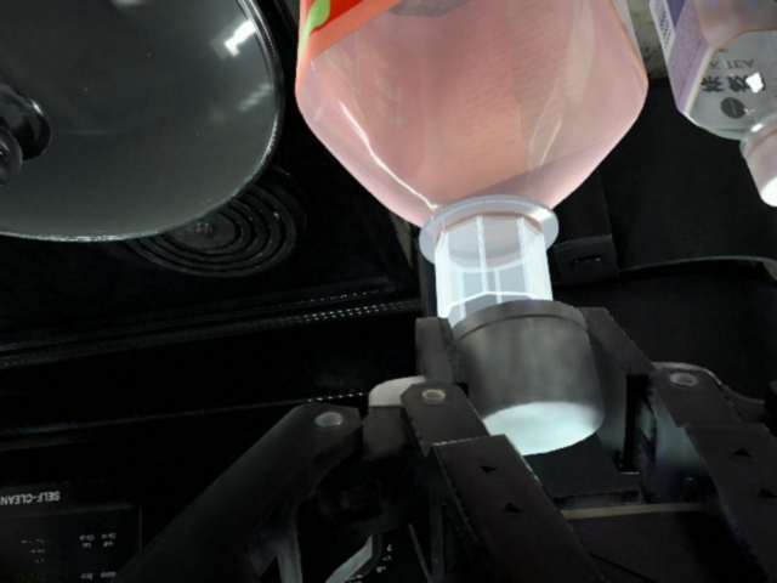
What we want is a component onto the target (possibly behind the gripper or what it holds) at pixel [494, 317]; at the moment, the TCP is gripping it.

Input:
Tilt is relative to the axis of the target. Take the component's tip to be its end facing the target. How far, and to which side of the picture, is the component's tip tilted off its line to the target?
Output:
4° to the left

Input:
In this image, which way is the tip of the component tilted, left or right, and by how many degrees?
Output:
Left, 4 degrees

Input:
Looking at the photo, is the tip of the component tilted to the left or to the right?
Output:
To the left.

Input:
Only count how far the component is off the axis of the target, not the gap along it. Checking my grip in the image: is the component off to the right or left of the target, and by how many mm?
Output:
Right, 4.1 mm

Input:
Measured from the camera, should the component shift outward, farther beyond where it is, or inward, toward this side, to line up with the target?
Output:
Inward

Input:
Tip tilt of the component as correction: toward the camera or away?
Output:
As correction, the tip should be tilted 5° toward the camera.

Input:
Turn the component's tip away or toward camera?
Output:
toward

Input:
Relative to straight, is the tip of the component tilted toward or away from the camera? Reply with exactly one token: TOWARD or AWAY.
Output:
AWAY
